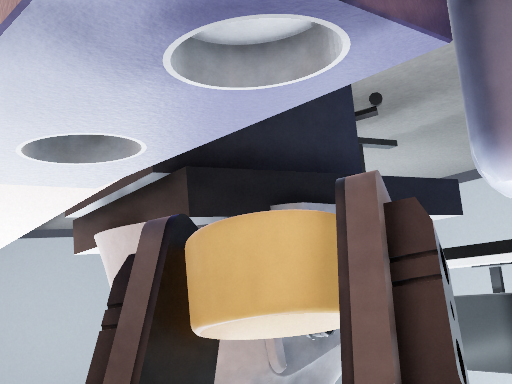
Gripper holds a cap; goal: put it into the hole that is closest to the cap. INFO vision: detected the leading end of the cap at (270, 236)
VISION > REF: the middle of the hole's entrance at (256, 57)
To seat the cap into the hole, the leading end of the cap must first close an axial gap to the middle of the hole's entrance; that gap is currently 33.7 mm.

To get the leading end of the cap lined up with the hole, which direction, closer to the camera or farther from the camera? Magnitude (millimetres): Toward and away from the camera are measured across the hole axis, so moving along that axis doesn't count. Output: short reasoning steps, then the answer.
Leading end at (270, 236), hole at (256, 57)
Gap along the axis ≈ 33.7 mm
Pushed straight in, it lands at (253, 59)
Its miss has a component of 1.1 px farther from the camera
Scale that way ≈ 2.04 px/mm
Offset = 1.1 / 2.04 = 0.5 mm
Final answer: 0.5 mm closer
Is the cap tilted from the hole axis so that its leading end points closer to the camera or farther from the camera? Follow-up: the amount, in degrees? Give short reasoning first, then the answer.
If it were straight, the cap would be seen about 85° from end-on
It's seen about 74° from end-on
Its rear end leans 85 - 74 = 11° closer to the camera, so its leading end points farther from the camera
Final answer: 11° farther
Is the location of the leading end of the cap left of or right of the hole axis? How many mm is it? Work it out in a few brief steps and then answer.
Leading end at (270, 236), hole at (256, 57)
Gap along the axis ≈ 33.7 mm
Pushed straight in, it lands at (253, 59)
Its miss has a component of 3.3 px left
Scale that way ≈ 5.29 px/mm
Offset = 3.3 / 5.29 = 0.6 mm
Final answer: 0.6 mm left
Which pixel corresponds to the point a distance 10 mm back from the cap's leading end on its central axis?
(276, 291)
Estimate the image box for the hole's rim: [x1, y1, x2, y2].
[170, 17, 342, 87]
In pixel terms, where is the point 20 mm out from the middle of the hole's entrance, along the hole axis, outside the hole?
(266, 160)
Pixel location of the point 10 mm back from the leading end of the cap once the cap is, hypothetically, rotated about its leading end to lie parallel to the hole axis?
(276, 292)
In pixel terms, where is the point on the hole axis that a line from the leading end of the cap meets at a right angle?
(274, 235)
